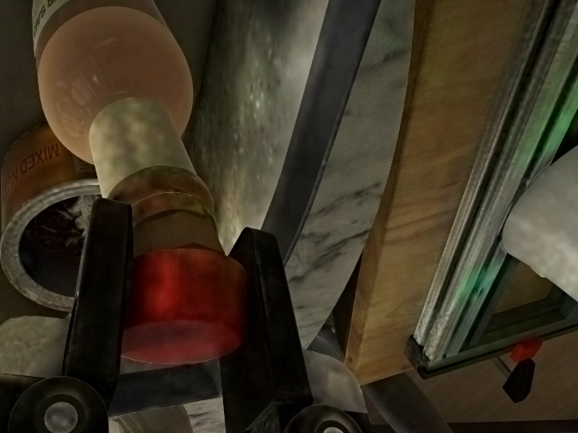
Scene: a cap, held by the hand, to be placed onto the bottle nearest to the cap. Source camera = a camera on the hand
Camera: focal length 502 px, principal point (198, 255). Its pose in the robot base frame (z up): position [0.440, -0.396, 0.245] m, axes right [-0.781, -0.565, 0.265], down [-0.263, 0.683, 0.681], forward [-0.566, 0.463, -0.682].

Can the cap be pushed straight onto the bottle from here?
Not yet. Swing the cap's rear end 15.7° right and 11.3° towards the camera, pivoting on its leading end. Shift the cap 0.8 mm right and 6.1 mm away from the camera. Then push it straight on.
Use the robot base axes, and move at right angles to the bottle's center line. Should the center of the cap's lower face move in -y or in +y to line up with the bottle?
+y
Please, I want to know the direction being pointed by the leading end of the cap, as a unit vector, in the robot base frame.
[-0.05, -0.33, -0.94]
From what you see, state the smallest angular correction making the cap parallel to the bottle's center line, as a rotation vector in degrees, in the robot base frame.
[19, -3, 0]
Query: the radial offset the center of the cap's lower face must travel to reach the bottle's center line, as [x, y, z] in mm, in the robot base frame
[-4.9, 3.6, 0.0]
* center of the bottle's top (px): (183, 279)
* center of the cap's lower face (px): (179, 280)
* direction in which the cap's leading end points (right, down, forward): [-0.03, -0.85, 0.52]
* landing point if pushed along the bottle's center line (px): (173, 262)
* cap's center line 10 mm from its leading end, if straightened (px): (192, 319)
